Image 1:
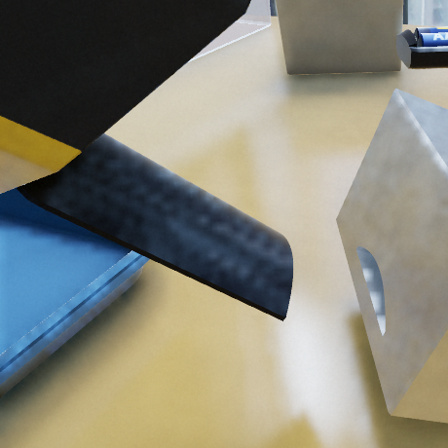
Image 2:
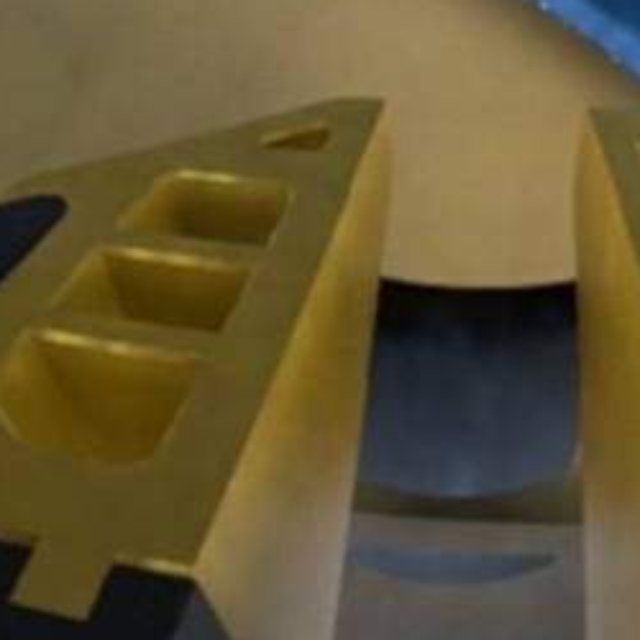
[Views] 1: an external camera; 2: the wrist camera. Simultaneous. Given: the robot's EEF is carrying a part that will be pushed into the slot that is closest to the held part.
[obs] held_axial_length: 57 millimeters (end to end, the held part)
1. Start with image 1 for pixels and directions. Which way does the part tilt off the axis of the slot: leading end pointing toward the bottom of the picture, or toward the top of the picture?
Down

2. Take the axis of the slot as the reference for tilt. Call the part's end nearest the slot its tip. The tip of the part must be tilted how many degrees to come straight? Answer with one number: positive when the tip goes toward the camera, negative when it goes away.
+8.2°

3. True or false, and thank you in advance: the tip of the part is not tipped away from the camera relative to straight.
False

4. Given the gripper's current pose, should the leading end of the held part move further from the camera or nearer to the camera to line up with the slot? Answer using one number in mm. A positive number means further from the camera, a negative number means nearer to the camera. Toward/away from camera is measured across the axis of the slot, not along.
-0.8
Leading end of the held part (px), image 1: [285, 265]
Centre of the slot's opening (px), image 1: [373, 278]
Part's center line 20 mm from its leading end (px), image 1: [213, 226]
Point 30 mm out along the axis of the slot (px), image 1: [263, 251]
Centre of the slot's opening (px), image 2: [439, 567]
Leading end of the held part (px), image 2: [442, 477]
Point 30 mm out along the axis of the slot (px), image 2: [444, 463]
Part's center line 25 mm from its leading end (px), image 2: [446, 412]
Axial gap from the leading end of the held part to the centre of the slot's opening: 23.6 mm
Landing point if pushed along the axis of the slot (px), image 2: [437, 556]
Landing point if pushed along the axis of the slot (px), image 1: [370, 285]

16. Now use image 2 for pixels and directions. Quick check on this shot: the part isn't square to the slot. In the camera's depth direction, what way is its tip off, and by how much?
Away from the camera, 15.9°
